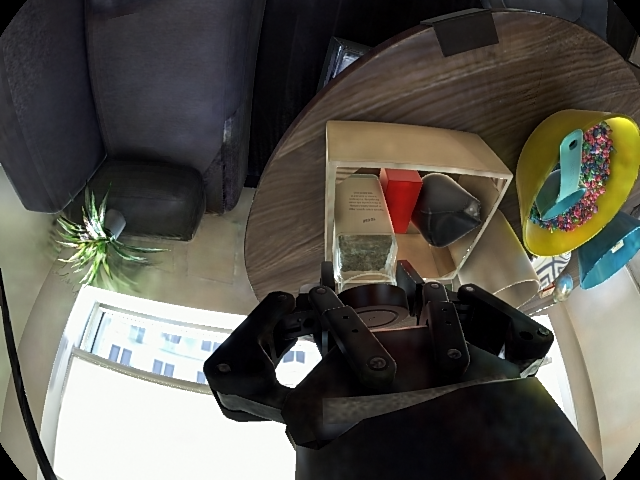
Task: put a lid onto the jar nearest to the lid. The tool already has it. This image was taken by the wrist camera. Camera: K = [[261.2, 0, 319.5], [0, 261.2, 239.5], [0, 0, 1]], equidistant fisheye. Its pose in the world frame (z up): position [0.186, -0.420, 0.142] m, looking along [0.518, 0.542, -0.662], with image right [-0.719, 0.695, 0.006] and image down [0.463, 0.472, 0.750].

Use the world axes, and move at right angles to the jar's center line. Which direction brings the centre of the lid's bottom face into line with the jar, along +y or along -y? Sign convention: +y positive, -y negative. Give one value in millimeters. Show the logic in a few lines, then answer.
Move right ≈ -0.2 mm, along [-0.85, 0.53, 0.00]
Move to the far side ≈ 9.1 mm, along [0.53, 0.85, 0.00]
y: -0.2 × 0.53 + 9.1 × 0.85 = 7.6 mm
Answer: +7.6
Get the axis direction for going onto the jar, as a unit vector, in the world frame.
[0.00, 0.00, -1.00]
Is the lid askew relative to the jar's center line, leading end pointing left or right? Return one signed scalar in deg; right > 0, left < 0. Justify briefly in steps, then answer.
Leading end at (369, 300)
10 mm back along its center line: (371, 315)
If it were straight, that would be at (371, 315)
The difference has a component of 0.3 px left
At about 1.72 px/mm, that's 0.3 / 1.72 = 0.2 mm
Its back end leans asin(0.2 / 10) = 1° that way, so its leading end points right
Answer: +1
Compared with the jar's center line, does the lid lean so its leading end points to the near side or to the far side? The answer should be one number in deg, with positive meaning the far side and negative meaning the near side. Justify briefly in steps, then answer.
If it were straight, the lid would be seen about 63° from end-on
It's seen about 67° from end-on
Its back end leans 67 - 63 = 4° to the far side, so its leading end points to the near side
Answer: -4
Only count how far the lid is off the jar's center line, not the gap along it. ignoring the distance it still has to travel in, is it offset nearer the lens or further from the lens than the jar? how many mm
nearer the lens, 9.1 mm
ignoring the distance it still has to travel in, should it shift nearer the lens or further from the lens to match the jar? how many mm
further from the lens, 9.1 mm
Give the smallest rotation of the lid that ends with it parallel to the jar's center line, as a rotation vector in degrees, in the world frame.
[3, -3, 0]
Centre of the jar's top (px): (367, 289)
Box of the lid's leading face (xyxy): [332, 283, 406, 313]
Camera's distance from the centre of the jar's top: 17.2 cm
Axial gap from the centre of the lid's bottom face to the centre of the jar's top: 12.8 mm
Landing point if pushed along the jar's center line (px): (367, 282)
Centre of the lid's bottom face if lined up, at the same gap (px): (370, 306)
